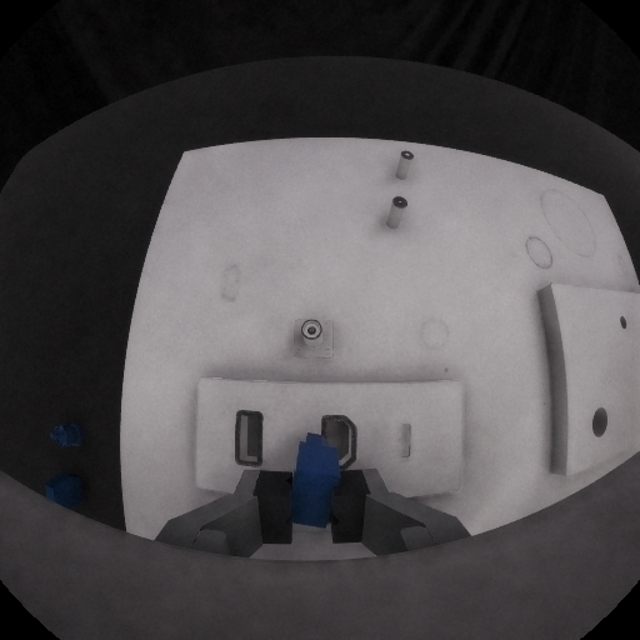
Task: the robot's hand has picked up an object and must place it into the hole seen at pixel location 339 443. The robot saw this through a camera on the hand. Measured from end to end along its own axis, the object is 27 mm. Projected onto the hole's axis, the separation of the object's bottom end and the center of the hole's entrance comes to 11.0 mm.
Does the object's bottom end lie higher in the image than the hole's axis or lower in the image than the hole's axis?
Lower

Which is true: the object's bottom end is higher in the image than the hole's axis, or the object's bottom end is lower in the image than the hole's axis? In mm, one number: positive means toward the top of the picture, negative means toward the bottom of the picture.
-2.6

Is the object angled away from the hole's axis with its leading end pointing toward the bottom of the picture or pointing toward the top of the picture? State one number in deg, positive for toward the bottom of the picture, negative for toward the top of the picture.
-20

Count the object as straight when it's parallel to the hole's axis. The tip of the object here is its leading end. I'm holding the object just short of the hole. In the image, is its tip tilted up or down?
Up

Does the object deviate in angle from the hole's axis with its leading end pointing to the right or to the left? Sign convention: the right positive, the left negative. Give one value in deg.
1

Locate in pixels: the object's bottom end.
[314, 454]

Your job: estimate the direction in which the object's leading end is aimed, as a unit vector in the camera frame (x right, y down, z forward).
[0.04, -0.07, 1.00]

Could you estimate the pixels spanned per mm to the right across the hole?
2.5

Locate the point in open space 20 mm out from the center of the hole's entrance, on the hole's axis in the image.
[341, 452]

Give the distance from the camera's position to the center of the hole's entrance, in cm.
11.8 cm

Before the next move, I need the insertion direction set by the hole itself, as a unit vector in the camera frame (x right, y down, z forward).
[0.02, 0.28, 0.96]

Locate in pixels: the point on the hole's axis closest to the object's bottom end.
[340, 447]

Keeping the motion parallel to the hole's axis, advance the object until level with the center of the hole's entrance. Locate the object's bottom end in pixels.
[315, 449]

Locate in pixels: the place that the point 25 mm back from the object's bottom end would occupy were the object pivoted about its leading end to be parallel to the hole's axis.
[310, 470]
